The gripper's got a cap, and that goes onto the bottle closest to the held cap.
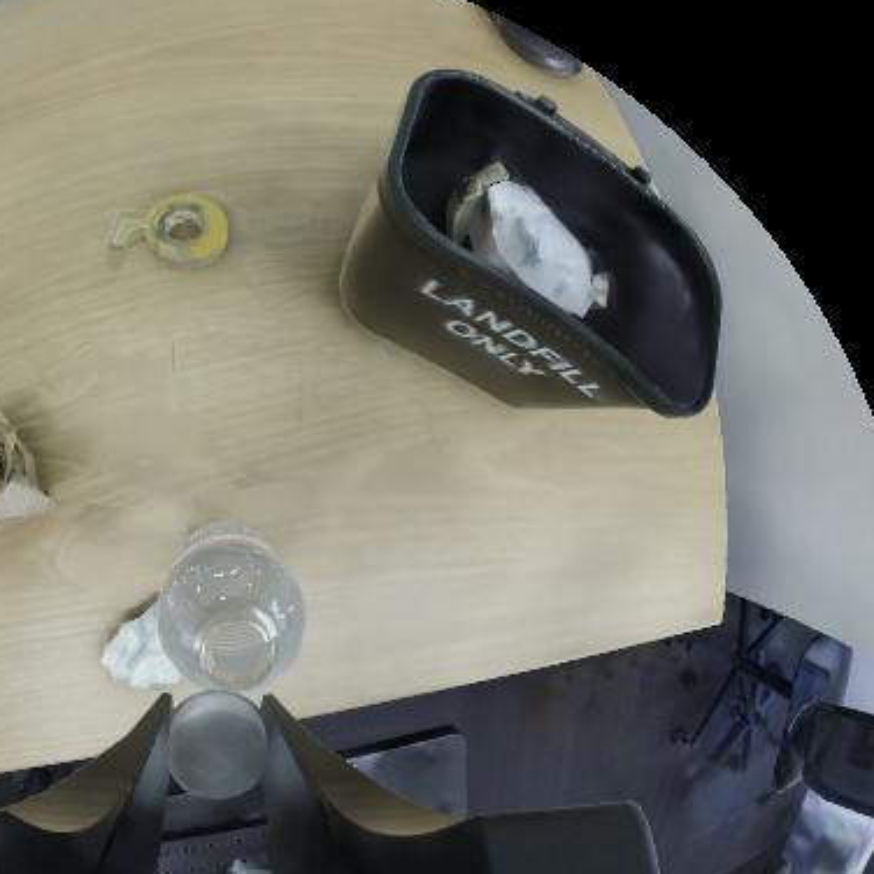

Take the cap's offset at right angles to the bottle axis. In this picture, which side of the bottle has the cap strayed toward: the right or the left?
It has strayed toward the left.

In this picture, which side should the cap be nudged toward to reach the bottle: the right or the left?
It should be nudged toward the right.

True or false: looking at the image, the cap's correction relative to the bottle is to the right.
True

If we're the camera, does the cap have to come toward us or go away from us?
toward us

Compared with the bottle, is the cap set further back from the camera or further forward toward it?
Further back
